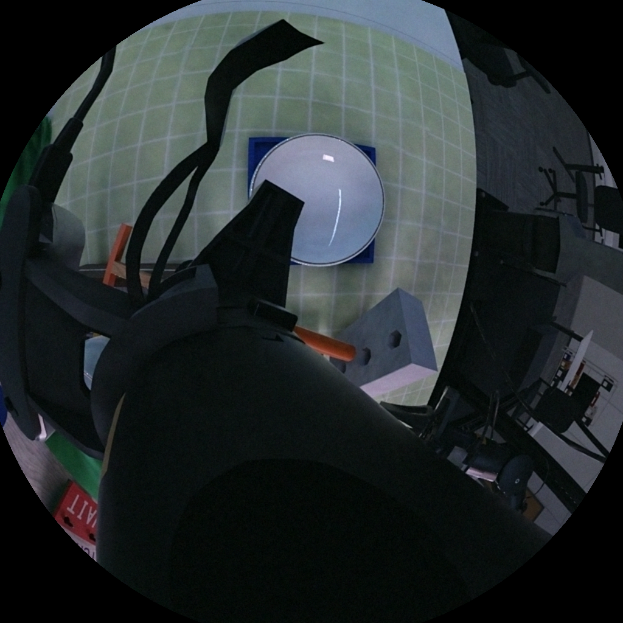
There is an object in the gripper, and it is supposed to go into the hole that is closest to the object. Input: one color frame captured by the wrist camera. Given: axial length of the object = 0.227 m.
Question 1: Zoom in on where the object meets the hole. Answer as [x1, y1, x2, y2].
[290, 300, 390, 400]
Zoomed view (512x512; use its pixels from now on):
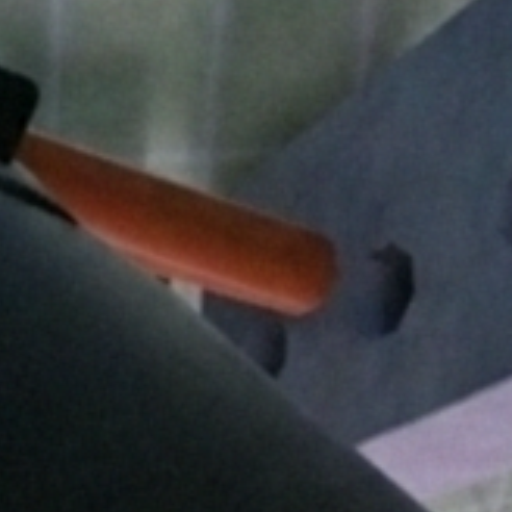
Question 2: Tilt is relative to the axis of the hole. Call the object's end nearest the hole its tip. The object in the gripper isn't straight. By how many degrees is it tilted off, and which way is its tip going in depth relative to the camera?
9°, tip away from the camera
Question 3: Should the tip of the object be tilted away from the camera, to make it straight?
No
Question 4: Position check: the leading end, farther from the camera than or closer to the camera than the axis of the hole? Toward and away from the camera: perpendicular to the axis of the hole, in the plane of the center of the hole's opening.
farther
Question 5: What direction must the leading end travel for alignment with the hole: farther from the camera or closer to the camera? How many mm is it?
closer, 13 mm
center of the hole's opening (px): (381, 292)
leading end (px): (307, 272)
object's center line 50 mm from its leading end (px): (100, 205)
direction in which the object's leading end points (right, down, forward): [0.81, 0.33, 0.48]
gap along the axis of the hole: 9 mm
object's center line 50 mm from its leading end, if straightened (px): (82, 199)
